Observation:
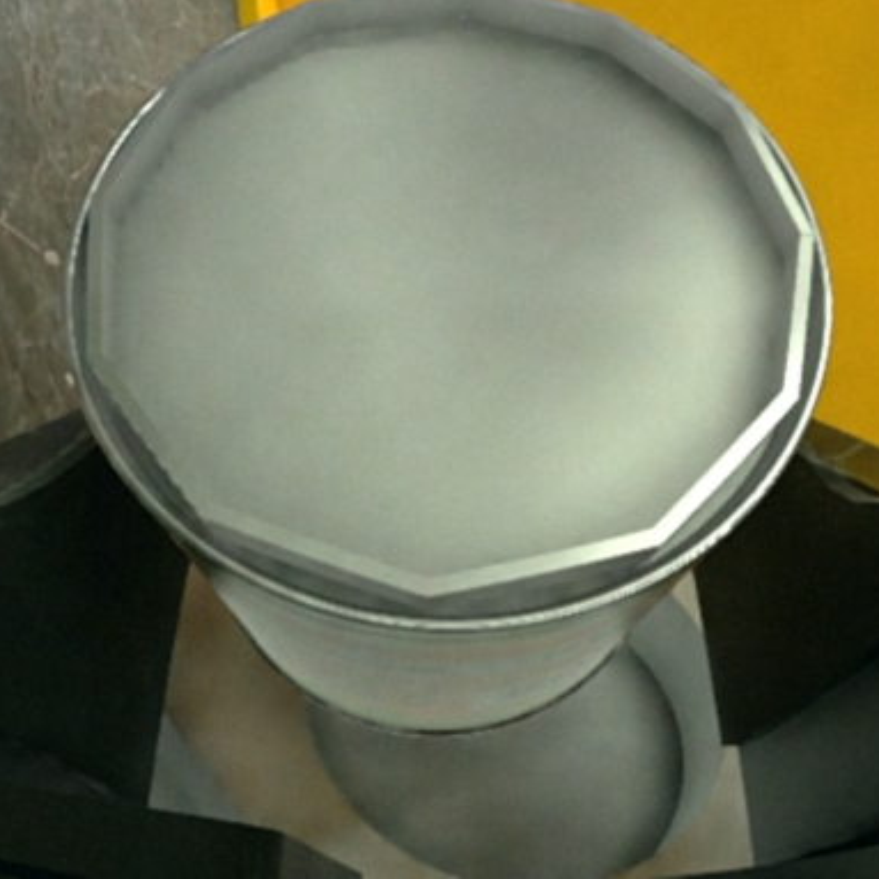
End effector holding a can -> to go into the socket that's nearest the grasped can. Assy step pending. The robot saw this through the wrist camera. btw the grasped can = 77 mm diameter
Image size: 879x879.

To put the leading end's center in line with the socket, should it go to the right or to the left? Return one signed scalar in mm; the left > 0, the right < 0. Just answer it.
-24.2
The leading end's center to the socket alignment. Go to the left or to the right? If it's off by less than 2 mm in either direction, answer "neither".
Right
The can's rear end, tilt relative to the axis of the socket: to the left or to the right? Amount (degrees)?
1° left
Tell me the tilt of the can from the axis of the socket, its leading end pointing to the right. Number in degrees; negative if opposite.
1
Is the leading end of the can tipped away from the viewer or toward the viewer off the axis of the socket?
Away
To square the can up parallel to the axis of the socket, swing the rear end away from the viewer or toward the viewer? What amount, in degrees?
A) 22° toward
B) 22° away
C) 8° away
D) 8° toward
B
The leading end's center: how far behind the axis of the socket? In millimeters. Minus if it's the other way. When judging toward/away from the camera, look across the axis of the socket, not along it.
13.9
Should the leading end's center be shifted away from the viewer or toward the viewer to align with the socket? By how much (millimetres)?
13.9 mm toward
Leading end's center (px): (437, 516)
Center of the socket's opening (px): (523, 685)
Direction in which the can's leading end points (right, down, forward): [-0.01, 0.61, 0.79]
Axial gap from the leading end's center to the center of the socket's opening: 21.5 mm
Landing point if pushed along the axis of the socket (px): (419, 586)
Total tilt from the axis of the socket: 22°
